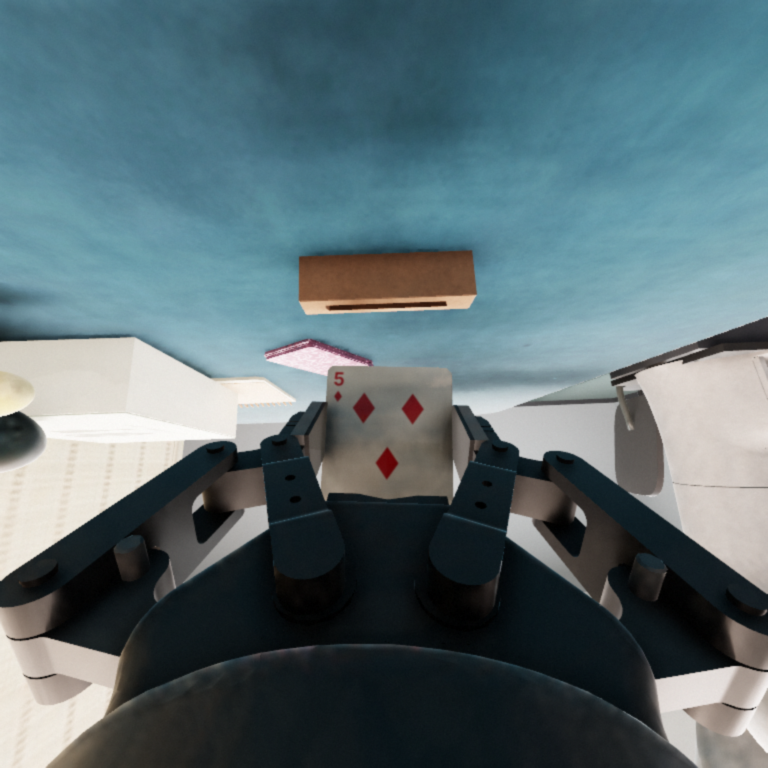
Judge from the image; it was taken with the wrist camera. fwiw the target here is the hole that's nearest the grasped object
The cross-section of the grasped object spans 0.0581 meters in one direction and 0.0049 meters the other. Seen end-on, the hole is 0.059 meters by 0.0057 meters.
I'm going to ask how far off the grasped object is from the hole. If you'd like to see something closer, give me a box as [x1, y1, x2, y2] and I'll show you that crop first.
[260, 270, 540, 550]
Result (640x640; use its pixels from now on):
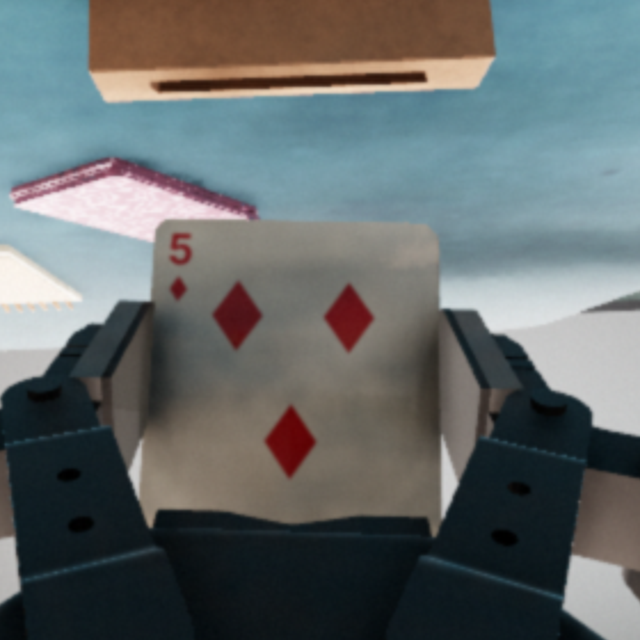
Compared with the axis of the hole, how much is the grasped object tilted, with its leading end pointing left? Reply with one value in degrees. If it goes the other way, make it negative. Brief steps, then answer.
Leading end at x=298, y=222
50 mm back along its center line: x=292, y=474
If it were straight, that would be at x=310, y=474
The difference has a component of 17.6 px left
At about 5.21 px/mm, that's 17.6 / 5.21 = 3.4 mm
Its back end leans asin(3.4 / 50) = 4° that way, so its leading end points right
Answer: -4
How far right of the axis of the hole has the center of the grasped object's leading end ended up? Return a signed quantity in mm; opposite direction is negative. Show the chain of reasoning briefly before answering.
Leading end at x=298, y=222, hole at x=290, y=82
Gap along the axis ≈ 30.2 mm
Pushed straight in, it lands at x=291, y=85
Its miss has a component of 1.0 px right
Scale that way ≈ 4.7 px/mm
Offset = 1.0 / 4.7 = 0.2 mm
Answer: 0.2
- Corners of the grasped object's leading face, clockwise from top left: x=159, y=216, x=436, y=222, x=432, y=228, x=163, y=222
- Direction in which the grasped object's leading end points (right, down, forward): [0.03, -0.98, 0.20]
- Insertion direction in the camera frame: [-0.04, -0.98, 0.21]
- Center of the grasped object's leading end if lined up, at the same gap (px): x=296, y=220
